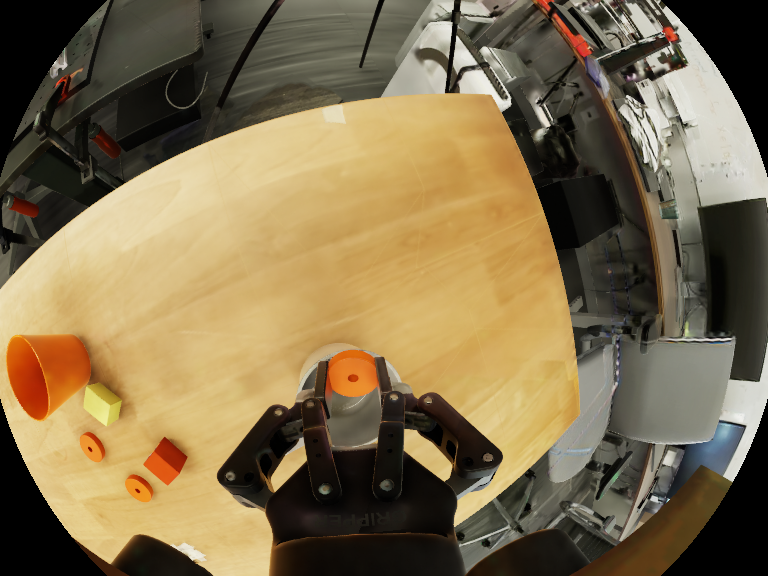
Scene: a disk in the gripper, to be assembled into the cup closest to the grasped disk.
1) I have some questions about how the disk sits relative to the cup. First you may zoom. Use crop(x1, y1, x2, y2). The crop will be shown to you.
crop(170, 170, 490, 490)
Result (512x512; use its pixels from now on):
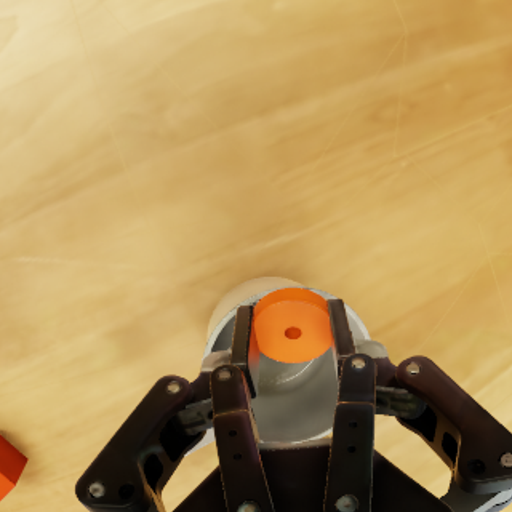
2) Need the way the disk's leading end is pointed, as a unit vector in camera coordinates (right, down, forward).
[-0.11, -0.39, 0.92]
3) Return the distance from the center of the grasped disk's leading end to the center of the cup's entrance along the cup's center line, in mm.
8.9 mm
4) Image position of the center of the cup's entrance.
[291, 372]
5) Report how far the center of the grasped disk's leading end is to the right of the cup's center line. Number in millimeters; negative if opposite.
-0.8
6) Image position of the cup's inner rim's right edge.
[369, 362]
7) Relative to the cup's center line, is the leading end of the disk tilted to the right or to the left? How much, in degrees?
Right, 12 degrees
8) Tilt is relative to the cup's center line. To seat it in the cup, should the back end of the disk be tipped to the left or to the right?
right
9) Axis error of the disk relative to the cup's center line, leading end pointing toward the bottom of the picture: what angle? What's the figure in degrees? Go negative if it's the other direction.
-23
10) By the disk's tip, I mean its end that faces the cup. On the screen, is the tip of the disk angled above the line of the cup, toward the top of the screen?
Yes
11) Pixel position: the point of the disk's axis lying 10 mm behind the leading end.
[293, 334]
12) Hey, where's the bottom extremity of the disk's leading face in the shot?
[293, 349]
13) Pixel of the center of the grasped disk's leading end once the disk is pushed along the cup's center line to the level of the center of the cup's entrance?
[288, 314]
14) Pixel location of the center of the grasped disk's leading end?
[292, 319]
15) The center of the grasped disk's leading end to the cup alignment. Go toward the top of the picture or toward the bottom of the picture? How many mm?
Down, 30.1 mm
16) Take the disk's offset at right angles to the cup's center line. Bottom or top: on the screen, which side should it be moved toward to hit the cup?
bottom
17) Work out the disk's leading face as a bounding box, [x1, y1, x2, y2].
[251, 286, 333, 349]
